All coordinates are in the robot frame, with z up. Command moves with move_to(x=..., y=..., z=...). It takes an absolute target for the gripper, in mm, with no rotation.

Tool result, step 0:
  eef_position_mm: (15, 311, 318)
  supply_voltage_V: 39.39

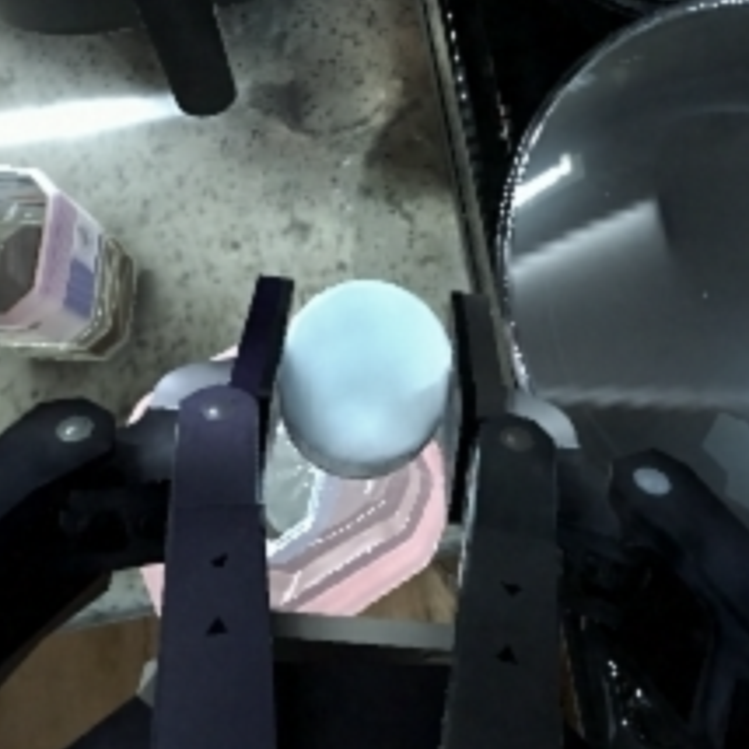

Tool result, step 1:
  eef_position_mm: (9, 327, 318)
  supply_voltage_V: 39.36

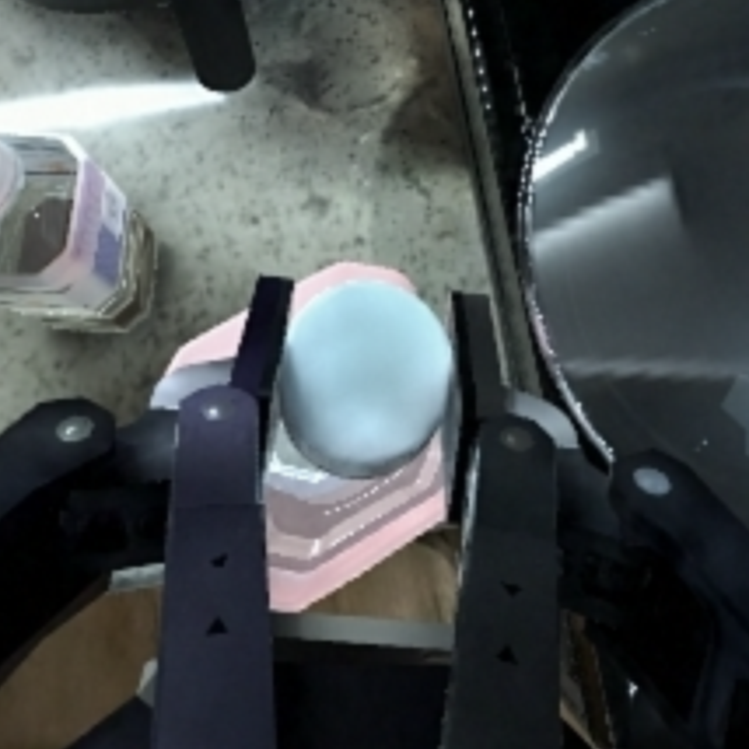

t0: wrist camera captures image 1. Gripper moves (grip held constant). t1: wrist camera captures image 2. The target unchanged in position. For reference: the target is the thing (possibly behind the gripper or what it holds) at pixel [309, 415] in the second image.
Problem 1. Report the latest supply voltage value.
39.36 V
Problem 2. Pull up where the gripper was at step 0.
(15, 311, 318)
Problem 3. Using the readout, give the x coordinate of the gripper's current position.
9 mm
